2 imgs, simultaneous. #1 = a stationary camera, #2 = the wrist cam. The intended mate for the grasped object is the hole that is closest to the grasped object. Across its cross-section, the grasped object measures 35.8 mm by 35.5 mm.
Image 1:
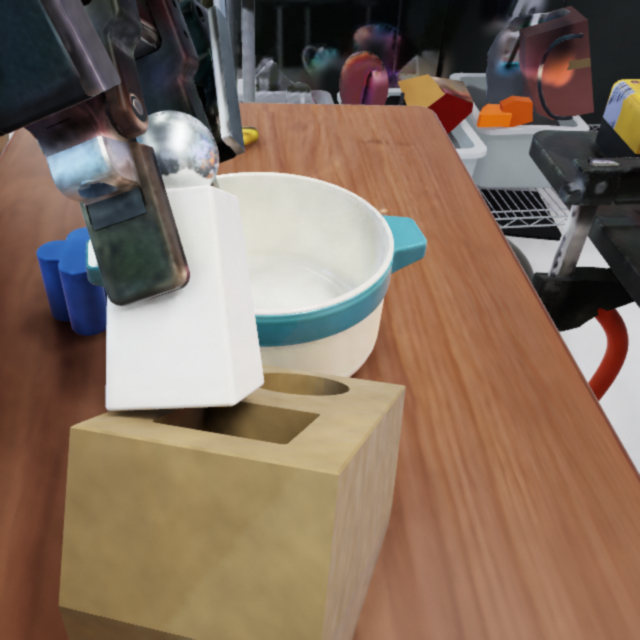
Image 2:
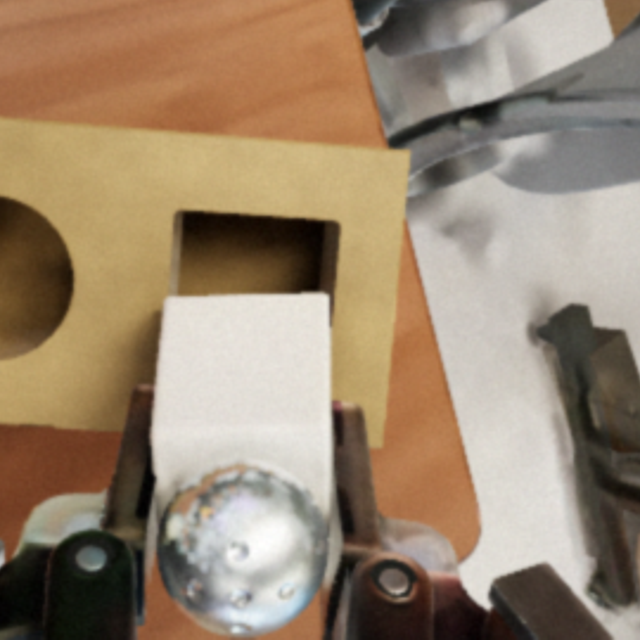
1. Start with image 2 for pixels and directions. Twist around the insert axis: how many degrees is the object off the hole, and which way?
6°, counterclockwise

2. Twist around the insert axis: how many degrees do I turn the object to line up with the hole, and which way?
6°, clockwise

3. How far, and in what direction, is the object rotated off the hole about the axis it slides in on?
6 degrees counterclockwise

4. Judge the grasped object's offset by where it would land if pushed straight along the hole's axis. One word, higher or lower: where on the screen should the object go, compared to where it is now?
higher

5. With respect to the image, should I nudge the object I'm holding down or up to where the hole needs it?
up

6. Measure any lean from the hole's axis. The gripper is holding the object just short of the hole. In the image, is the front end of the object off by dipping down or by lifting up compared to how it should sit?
up

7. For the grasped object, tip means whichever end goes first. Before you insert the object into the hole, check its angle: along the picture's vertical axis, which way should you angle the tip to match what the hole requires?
Down

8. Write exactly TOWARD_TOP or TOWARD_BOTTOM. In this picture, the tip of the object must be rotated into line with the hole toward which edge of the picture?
TOWARD_BOTTOM

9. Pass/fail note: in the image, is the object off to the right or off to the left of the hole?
Off to the left

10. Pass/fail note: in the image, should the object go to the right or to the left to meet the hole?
To the right

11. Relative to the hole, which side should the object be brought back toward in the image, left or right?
Right

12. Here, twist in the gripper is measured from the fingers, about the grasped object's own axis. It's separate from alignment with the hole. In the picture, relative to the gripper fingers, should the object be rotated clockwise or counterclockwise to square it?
It should be rotated clockwise.
